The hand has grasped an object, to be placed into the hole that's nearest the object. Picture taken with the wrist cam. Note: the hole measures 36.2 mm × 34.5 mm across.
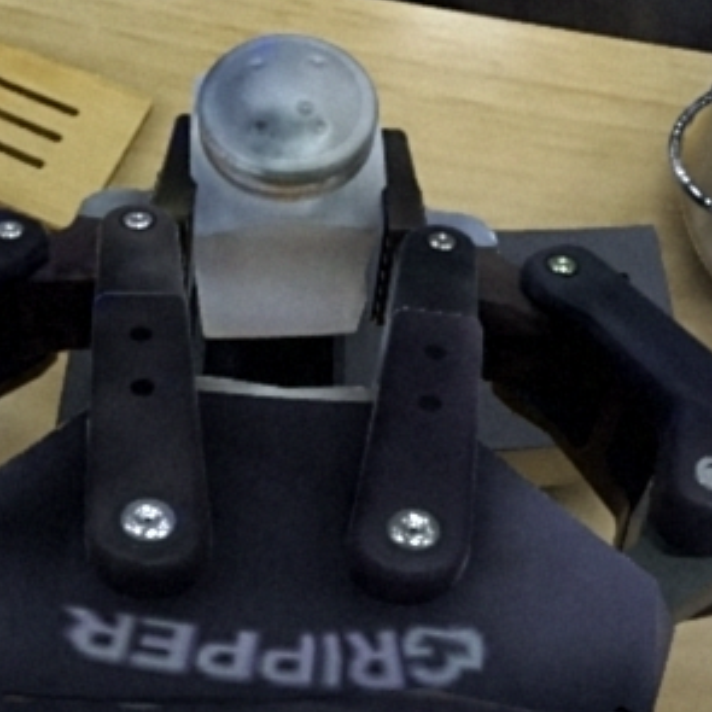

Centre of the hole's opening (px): [269, 344]
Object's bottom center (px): [277, 267]
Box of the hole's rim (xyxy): [186, 271, 345, 420]
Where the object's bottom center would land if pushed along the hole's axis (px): [276, 281]
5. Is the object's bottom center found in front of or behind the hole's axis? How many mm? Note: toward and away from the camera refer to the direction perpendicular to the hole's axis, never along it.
Behind, 16.5 mm
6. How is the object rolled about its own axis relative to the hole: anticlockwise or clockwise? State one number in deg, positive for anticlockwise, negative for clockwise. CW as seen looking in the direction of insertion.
5.0
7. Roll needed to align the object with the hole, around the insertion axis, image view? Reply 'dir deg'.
cw 5.0
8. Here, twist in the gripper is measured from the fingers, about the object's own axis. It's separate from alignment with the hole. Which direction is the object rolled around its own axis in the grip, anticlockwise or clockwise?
Anticlockwise
